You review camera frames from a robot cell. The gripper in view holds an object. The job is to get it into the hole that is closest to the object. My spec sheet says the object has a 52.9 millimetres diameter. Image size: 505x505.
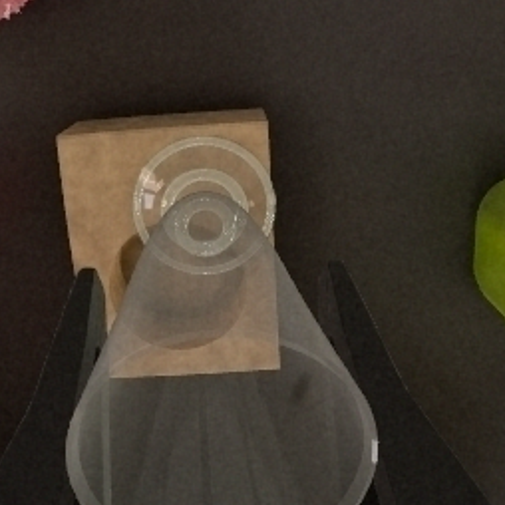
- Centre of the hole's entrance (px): (177, 288)
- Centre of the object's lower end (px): (203, 206)
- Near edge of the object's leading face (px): (216, 135)
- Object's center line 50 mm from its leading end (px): (207, 251)
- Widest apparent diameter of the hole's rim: 139 px
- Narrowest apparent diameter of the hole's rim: 127 px
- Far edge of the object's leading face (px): (192, 273)
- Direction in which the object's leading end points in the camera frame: [-0.13, -0.28, 0.95]
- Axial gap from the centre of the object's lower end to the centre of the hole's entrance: 1.8 mm
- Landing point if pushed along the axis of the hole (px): (204, 205)

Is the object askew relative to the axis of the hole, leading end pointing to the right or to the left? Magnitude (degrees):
Left, 3°

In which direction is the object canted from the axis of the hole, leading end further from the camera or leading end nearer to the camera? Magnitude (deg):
Further, 1°

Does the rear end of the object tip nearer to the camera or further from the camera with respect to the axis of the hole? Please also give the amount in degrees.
Nearer, 1°

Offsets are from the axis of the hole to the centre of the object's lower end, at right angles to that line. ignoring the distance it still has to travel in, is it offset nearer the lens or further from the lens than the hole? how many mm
nearer the lens, 34.6 mm

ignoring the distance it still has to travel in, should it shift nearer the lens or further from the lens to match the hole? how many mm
further from the lens, 34.6 mm
